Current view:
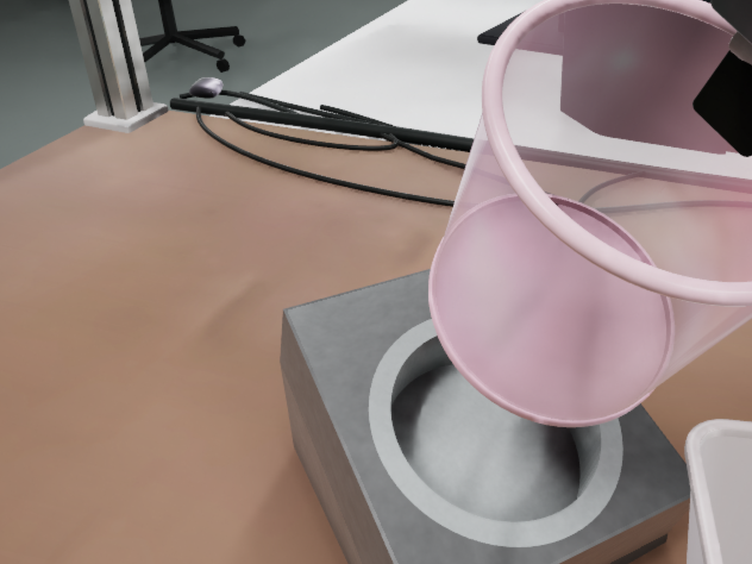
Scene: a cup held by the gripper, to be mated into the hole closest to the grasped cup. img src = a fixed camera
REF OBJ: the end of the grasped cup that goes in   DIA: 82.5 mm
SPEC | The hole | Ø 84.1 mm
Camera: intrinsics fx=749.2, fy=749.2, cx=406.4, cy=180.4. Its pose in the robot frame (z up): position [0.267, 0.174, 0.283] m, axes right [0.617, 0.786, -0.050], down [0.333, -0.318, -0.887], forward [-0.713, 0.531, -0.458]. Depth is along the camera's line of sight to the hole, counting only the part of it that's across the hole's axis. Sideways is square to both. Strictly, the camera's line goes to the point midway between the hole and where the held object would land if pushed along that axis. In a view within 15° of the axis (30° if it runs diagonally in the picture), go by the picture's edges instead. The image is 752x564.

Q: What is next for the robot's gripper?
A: Swing the cup's tail end 6 degrees to the left and 12 degrees away from the viewer, pivoting on its leading end. Move the cup 2 mm to the left. Then guide it straight in.

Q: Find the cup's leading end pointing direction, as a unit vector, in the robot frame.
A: [-0.49, 0.14, -0.86]

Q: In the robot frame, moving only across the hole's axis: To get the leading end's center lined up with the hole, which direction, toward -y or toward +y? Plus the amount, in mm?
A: -y, 1 mm

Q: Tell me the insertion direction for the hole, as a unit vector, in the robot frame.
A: [-0.31, 0.00, -0.95]

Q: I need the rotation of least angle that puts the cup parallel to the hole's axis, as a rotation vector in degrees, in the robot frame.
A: [-8, -11, 3]

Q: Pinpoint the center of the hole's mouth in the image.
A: (496, 414)

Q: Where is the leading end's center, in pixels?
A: (550, 302)

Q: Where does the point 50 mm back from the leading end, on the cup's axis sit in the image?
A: (605, 225)

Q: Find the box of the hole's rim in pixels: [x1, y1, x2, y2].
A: [390, 327, 600, 521]

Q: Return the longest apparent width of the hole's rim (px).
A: 221 px

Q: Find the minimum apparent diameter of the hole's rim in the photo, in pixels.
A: 181 px

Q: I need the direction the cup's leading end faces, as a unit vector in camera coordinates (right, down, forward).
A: [-0.15, 0.56, 0.82]

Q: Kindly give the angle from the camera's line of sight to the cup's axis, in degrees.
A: 32 degrees

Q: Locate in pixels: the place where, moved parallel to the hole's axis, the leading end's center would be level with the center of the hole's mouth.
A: (501, 415)

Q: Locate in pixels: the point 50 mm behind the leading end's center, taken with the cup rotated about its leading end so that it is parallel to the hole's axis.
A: (597, 193)
